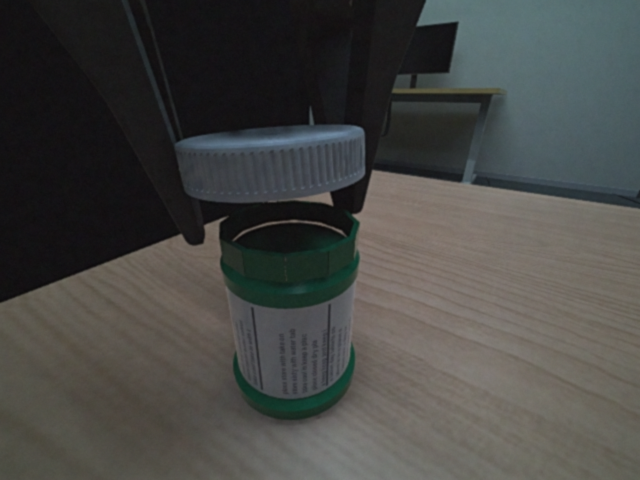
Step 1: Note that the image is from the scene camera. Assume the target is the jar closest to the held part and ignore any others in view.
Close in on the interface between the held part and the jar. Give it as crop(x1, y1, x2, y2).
crop(70, 50, 400, 380)
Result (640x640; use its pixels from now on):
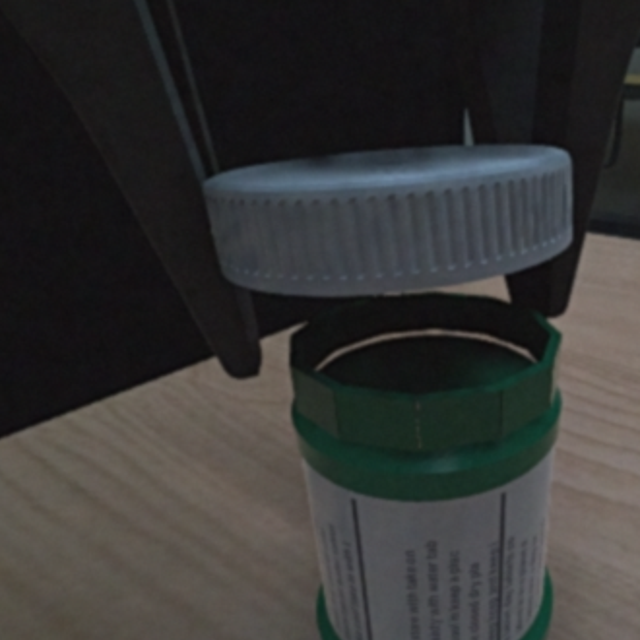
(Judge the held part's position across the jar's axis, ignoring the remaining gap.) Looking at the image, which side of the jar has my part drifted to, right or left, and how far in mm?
Left, 2.6 mm
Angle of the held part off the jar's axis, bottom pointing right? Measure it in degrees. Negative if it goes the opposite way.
4
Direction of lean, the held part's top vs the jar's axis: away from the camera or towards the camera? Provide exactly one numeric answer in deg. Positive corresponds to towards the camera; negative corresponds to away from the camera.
-1
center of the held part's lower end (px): (402, 242)
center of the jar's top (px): (427, 334)
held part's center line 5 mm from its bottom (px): (397, 199)
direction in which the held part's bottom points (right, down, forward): [0.06, 0.90, 0.43]
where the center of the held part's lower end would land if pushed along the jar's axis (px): (407, 331)
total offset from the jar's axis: 2.8 mm
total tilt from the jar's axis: 4 degrees
